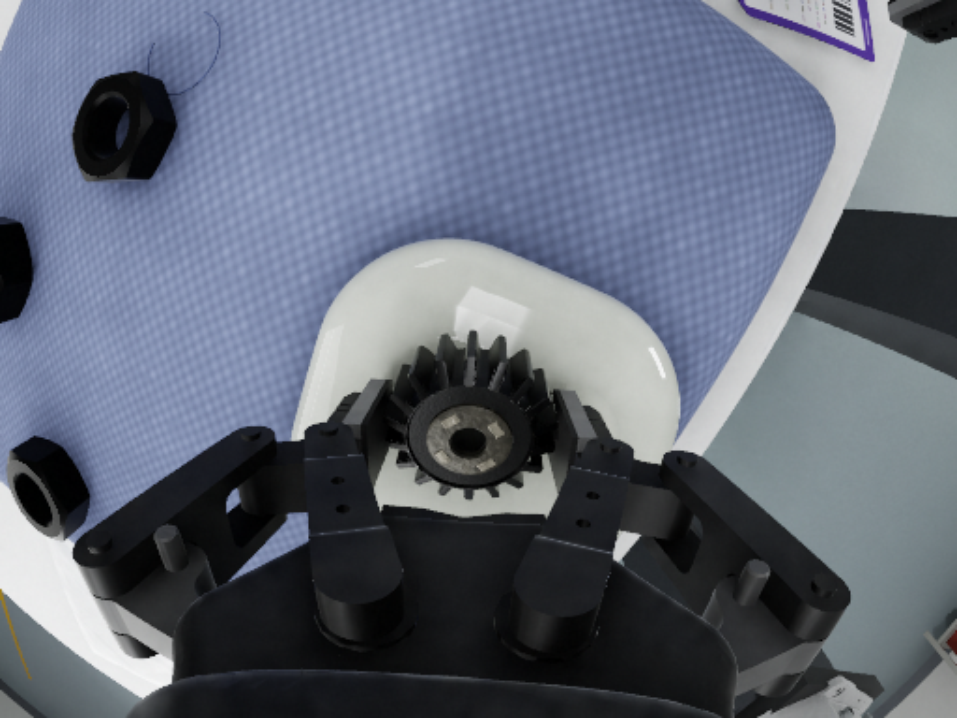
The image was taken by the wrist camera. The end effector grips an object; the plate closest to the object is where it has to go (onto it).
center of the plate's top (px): (481,471)
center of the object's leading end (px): (471,402)
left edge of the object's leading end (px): (393,398)
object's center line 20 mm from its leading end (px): (469,438)
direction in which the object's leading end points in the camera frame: [0.02, -0.45, 0.89]
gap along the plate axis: 4.9 mm
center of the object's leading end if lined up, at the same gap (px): (481,478)
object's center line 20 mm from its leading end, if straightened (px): (470,428)
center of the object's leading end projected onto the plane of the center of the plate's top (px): (472,396)
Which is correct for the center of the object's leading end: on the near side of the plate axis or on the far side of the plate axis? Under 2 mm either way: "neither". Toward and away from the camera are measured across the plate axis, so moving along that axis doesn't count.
near side
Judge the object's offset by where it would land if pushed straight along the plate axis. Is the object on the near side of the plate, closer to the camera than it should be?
Yes
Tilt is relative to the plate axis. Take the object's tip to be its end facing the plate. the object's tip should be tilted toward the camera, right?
no
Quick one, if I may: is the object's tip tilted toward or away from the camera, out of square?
Toward
